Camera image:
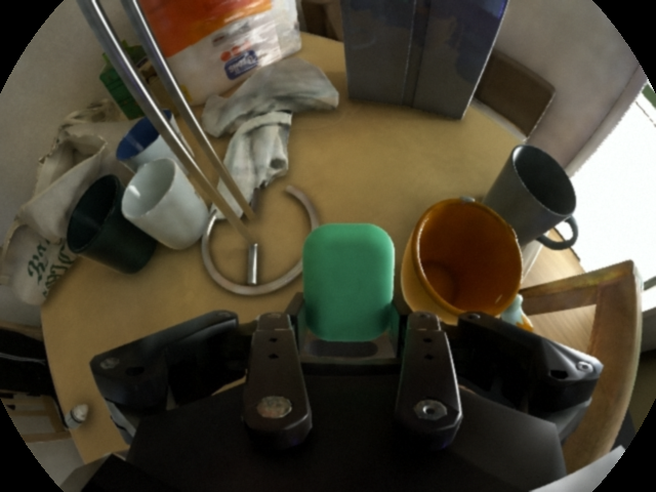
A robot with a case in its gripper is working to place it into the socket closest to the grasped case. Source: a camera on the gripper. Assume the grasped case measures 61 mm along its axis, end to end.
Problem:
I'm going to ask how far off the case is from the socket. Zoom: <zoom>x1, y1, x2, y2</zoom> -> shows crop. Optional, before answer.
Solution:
<zoom>220, 170, 490, 440</zoom>
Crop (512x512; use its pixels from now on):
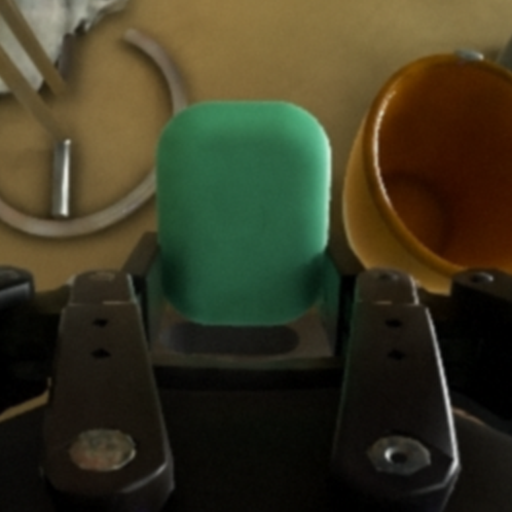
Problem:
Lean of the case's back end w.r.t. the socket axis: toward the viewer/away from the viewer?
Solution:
toward
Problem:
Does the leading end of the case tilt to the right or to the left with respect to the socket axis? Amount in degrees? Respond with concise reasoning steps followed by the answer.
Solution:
Leading end at (241, 320)
50 mm back along its center line: (243, 142)
If it were straight, that would be at (244, 141)
The difference has a component of 1.1 px to the left
At about 3.89 px/mm, that's 1.1 / 3.89 = 0.3 mm
Its back end leans asin(0.3 / 50) = 0° that way
Answer: 0°
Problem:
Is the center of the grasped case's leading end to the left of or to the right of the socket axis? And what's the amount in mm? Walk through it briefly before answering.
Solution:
Leading end at (241, 320), socket at (229, 337)
Gap along the axis ≈ 18.8 mm
Pushed straight in, it lands at (239, 376)
Its miss has a component of 10.6 px to the right
Scale that way ≈ 3.15 px/mm
Offset = 10.6 / 3.15 = 3.4 mm
Answer: right, 3.4 mm
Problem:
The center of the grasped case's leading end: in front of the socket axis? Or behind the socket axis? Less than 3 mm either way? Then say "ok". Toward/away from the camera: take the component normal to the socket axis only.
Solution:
in front
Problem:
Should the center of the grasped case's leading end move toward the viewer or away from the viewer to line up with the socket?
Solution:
away
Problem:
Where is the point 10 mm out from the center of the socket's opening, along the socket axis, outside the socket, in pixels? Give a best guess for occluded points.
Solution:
(230, 311)
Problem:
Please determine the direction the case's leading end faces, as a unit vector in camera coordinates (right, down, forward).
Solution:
[0.01, 0.99, 0.11]
